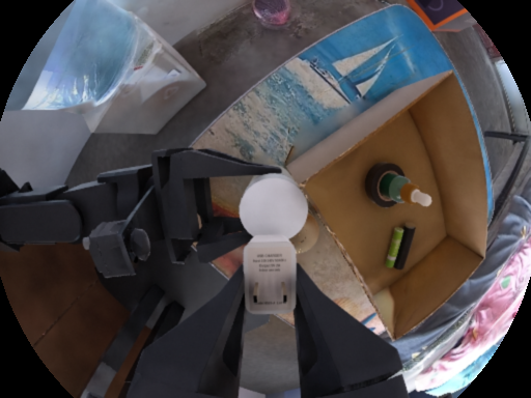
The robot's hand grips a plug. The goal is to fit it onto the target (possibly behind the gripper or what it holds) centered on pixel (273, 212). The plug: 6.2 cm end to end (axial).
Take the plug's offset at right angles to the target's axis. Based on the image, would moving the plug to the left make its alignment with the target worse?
Yes
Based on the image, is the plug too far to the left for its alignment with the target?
Yes
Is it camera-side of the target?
No.
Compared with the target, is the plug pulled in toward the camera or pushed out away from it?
Pushed out
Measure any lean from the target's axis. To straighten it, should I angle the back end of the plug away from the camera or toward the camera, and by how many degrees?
Away from the camera, 22 degrees
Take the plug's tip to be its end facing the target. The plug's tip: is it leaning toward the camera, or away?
away
